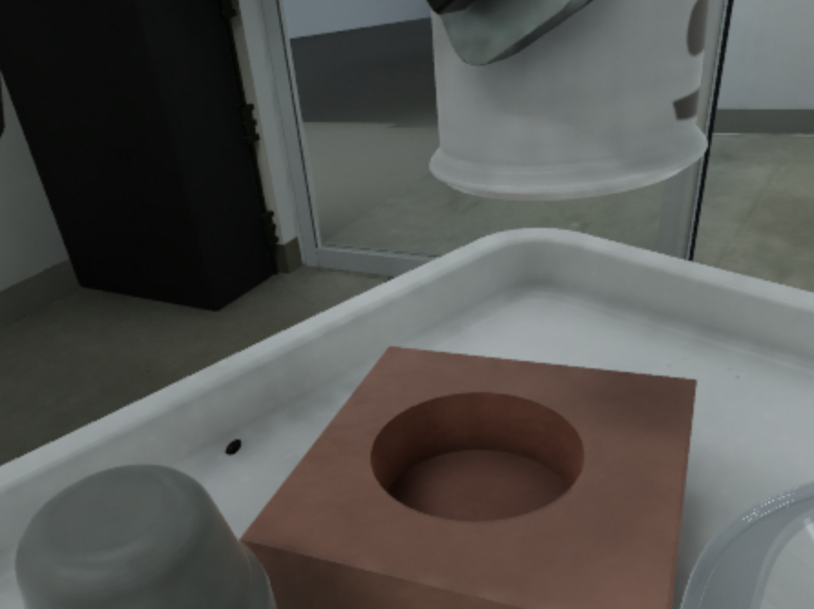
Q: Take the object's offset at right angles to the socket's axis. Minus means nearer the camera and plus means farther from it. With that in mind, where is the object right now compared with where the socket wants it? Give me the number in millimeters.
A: -5 mm
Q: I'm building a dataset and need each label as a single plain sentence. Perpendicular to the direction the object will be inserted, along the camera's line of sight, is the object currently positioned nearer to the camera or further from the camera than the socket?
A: It is positioned nearer to the camera.
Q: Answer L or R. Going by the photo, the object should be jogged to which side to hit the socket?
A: L
